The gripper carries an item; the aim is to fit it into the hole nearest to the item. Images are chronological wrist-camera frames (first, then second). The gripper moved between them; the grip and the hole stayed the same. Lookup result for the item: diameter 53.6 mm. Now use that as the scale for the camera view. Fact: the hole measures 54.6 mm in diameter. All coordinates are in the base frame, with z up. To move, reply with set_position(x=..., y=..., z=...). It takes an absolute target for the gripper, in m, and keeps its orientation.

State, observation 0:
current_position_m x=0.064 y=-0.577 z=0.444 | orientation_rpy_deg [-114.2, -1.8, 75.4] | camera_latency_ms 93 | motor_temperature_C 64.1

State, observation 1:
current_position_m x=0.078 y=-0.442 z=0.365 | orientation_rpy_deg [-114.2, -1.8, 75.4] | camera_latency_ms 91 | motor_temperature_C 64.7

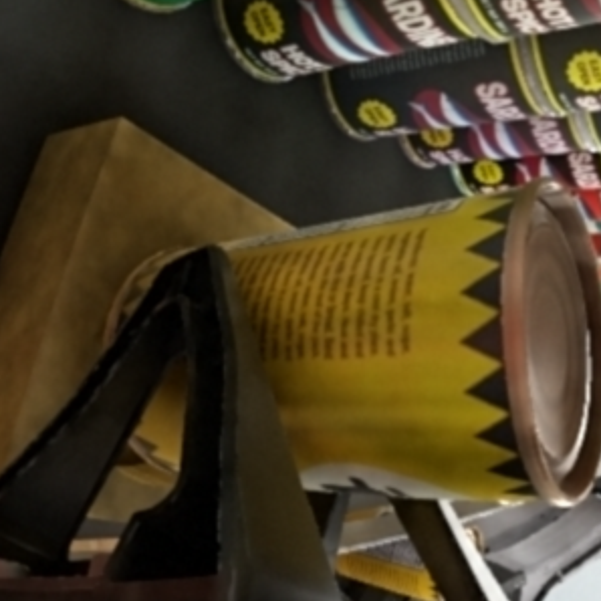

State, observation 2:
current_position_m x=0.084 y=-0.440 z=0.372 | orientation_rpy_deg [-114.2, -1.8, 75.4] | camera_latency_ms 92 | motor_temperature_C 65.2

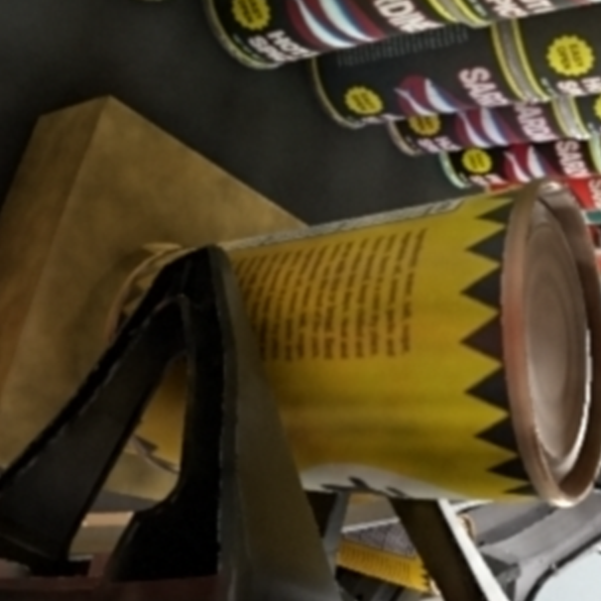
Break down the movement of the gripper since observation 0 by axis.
x=0.020 y=0.137 z=-0.072
